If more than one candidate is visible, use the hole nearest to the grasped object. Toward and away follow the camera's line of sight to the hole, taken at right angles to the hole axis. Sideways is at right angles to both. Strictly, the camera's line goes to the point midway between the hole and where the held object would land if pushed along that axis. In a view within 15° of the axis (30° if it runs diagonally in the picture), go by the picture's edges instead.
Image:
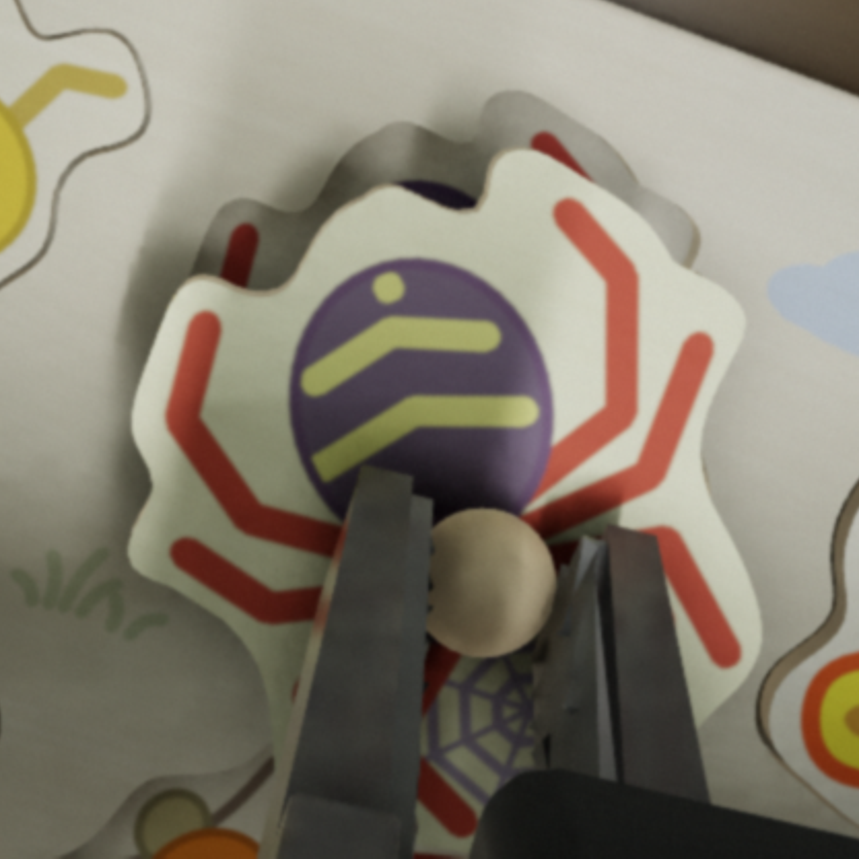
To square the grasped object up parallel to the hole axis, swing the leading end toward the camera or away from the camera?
toward
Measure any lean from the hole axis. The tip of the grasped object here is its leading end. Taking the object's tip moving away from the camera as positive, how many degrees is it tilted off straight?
3.1°
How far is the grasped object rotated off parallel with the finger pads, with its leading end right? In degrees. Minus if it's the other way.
-0.6
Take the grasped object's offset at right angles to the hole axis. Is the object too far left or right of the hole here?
left
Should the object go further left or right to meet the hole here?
right
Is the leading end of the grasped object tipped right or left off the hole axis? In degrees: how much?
0.2 degrees right
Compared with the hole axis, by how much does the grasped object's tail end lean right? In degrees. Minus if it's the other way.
-0.2
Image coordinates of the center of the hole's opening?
(462, 397)
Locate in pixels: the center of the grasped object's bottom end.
(461, 501)
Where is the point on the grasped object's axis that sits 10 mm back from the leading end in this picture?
(473, 533)
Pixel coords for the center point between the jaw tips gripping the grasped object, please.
(484, 575)
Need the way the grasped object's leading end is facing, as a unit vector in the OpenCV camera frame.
[-0.06, -0.11, 0.99]
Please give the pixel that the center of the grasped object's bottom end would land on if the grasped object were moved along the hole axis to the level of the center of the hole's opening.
(426, 412)
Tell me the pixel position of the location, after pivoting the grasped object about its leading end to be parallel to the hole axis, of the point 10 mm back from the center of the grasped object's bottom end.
(476, 538)
